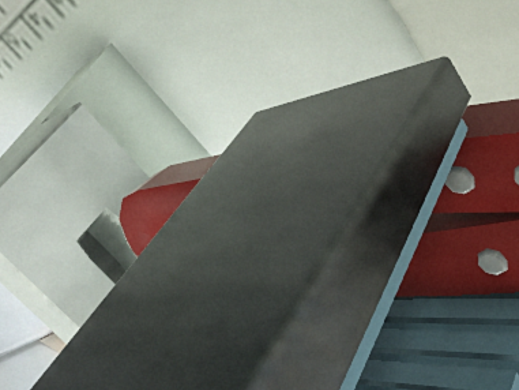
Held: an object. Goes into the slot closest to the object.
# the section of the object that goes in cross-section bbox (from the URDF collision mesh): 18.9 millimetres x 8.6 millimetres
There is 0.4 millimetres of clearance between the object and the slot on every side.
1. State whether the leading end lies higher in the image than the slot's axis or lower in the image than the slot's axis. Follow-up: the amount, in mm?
higher, 4.8 mm

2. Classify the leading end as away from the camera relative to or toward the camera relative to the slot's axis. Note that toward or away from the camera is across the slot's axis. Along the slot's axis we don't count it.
toward

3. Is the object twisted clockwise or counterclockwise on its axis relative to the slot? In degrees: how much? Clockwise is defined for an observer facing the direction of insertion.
clockwise, 13°

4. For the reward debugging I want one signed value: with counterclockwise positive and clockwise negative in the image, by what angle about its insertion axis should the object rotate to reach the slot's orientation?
13°

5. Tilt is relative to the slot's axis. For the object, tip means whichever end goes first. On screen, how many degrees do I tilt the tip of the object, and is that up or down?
2°, up

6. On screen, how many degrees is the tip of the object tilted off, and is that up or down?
2°, down

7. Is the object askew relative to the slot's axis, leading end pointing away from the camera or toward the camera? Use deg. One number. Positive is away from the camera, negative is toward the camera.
-11

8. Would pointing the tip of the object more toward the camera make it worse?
Yes

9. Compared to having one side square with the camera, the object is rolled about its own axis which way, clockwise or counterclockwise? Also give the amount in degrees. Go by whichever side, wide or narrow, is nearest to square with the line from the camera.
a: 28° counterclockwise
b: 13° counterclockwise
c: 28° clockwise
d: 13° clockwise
a
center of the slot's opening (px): (128, 261)
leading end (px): (145, 233)
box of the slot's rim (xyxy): [74, 205, 179, 316]
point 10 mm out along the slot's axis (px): (151, 262)
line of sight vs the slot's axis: 24°
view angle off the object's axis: 36°
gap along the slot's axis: 11.8 mm
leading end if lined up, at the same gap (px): (156, 262)
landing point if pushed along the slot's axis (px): (118, 235)
